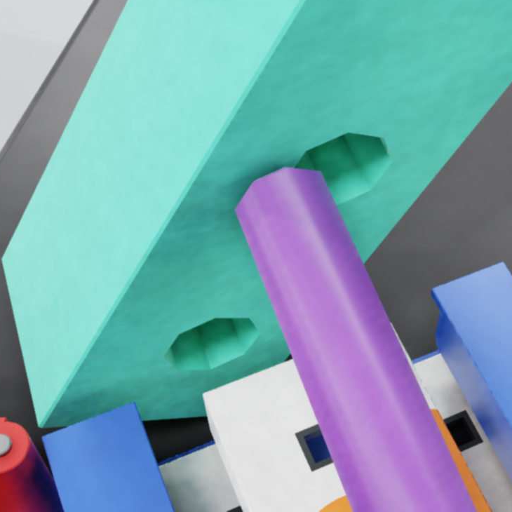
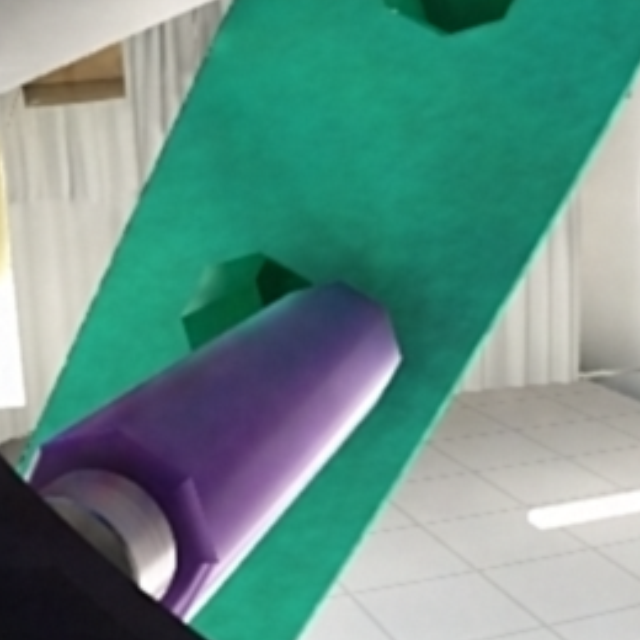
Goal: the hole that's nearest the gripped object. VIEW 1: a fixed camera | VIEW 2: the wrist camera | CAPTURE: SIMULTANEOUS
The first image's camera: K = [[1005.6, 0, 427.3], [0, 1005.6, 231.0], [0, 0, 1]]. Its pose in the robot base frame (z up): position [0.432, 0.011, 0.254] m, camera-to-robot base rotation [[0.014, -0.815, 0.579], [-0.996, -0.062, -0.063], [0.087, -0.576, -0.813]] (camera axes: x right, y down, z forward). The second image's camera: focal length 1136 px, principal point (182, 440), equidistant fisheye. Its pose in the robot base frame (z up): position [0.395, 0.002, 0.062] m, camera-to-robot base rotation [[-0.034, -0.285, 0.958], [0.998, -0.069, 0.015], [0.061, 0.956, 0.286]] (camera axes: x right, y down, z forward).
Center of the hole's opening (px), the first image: (339, 171)
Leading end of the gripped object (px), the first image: (280, 194)
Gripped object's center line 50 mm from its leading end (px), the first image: (374, 414)
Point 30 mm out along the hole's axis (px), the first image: (394, 290)
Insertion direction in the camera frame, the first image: [-0.39, -0.77, 0.51]
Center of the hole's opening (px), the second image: (253, 328)
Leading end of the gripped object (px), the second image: (336, 345)
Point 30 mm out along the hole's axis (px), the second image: (177, 377)
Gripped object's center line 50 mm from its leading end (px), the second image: (212, 450)
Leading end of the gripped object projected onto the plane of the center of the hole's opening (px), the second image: (340, 341)
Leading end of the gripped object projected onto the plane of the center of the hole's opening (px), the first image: (276, 183)
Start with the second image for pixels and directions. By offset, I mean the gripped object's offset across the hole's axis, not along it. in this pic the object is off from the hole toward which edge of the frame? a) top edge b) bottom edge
b
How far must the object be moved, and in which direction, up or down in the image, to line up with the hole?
0.7 mm up
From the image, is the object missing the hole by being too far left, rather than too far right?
No
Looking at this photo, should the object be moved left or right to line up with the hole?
It should be moved left.
